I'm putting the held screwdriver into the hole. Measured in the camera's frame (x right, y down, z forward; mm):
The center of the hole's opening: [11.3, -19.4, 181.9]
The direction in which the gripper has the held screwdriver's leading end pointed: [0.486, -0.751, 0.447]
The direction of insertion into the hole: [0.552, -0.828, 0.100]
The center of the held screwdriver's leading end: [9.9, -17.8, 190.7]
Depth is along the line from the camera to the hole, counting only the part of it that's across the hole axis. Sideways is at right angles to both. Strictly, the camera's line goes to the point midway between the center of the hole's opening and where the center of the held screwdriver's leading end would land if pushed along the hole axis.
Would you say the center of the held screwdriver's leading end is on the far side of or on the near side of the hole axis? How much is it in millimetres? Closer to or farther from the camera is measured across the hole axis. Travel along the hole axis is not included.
far side, 8.9 mm
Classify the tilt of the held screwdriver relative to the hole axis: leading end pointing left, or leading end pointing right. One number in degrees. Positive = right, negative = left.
-1
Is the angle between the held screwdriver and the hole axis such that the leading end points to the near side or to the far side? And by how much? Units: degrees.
far side, 21°
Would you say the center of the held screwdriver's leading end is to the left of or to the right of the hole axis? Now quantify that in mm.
left, 0.2 mm
